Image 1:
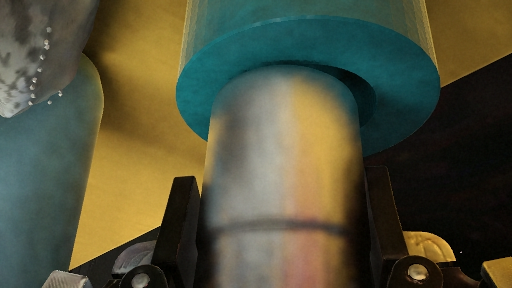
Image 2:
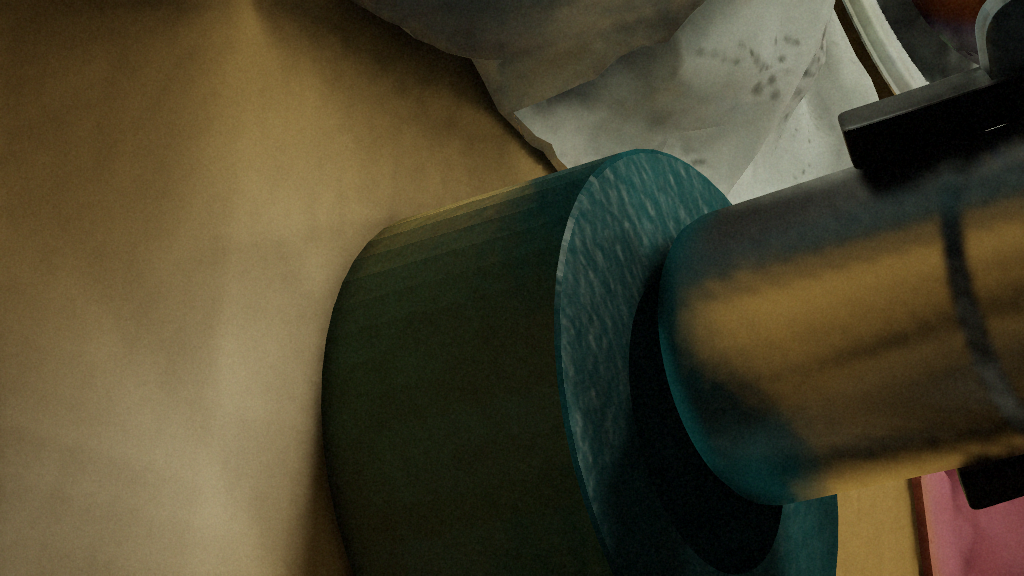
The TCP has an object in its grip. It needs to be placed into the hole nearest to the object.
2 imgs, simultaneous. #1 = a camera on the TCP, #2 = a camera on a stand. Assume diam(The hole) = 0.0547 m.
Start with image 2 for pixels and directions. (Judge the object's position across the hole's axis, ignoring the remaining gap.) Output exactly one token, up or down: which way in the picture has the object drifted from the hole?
up
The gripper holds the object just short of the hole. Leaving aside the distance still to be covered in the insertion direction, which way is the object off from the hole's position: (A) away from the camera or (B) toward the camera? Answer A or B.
A
